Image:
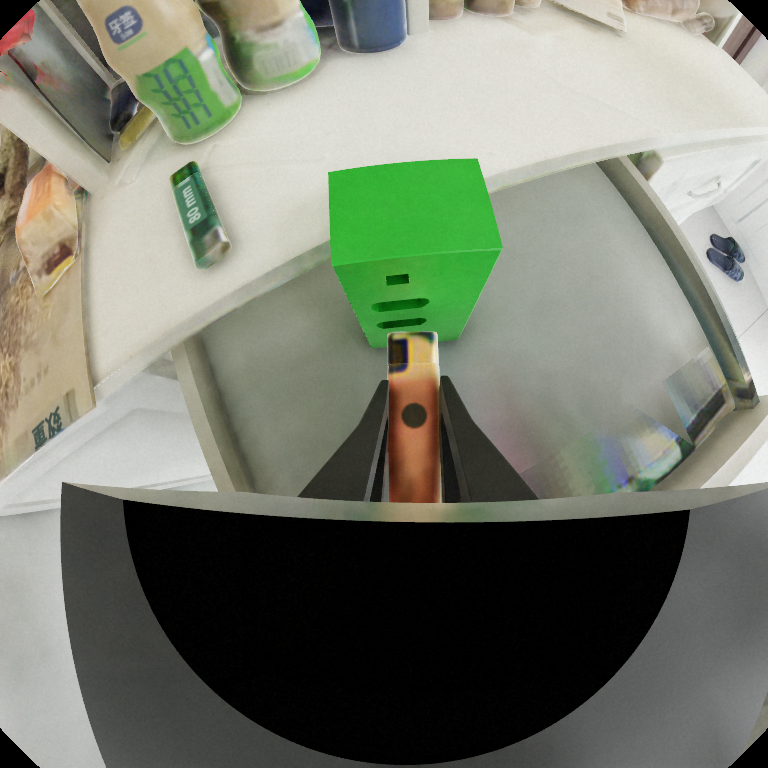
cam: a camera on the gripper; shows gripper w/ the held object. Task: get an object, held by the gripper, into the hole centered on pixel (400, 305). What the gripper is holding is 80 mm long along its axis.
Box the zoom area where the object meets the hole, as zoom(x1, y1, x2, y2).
zoom(260, 270, 520, 530)
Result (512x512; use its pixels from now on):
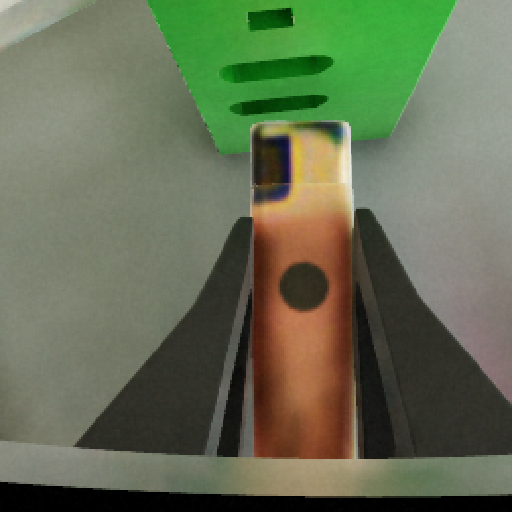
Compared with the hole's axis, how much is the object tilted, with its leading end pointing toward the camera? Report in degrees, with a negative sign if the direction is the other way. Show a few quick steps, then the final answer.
If it were straight, the object would be seen about 74° from end-on
It's seen about 76° from end-on
Its back end leans 76 - 74 = 2° away from the camera, so its leading end points toward the camera
Answer: 2
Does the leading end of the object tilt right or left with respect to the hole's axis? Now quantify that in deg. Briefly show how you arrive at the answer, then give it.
Leading end at [299, 124]
50 mm back along its center line: [304, 348]
If it were straight, that would be at [323, 347]
The difference has a component of 19.2 px left
At about 4.58 px/mm, that's 19.2 / 4.58 = 4.2 mm
Its back end leans asin(4.2 / 50) = 5° that way, so its leading end points right
Answer: 5 degrees right
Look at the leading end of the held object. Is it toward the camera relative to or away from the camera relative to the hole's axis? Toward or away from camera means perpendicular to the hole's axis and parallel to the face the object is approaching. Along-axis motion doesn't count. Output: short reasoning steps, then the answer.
Leading end at [299, 124], hole at [275, 69]
Gap along the axis ≈ 9.4 mm
Pushed straight in, it lands at [295, 85]
Its miss has a component of 18.5 px away from the camera
Scale that way ≈ 1.5 px/mm
Offset = 18.5 / 1.5 = 12.3 mm
Answer: away
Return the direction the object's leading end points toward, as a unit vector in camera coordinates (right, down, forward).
[-0.01, -0.99, 0.11]
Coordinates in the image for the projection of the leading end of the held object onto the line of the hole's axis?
[280, 111]
